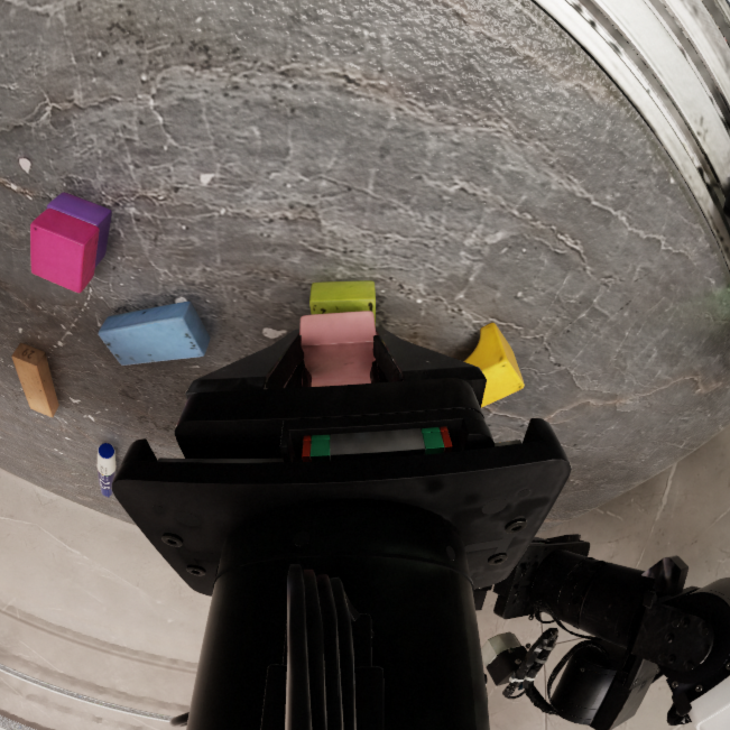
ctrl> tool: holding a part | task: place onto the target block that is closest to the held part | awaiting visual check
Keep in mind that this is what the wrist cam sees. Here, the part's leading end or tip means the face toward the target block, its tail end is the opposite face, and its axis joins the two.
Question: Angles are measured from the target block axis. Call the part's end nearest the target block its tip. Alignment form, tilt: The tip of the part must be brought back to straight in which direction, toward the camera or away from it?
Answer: The tip must be brought back 12° away from the camera.

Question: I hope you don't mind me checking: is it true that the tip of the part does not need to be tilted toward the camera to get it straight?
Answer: Yes

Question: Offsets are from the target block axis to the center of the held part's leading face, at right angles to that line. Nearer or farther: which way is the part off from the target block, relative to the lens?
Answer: Nearer

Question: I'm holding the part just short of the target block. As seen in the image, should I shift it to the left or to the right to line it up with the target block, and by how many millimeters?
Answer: To the right, 2.3 mm

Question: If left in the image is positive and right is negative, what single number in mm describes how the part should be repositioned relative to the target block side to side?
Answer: -2.3 mm

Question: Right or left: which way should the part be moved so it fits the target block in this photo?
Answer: right

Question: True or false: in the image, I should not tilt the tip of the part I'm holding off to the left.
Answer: True

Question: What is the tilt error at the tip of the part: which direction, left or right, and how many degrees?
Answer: Left, 4°
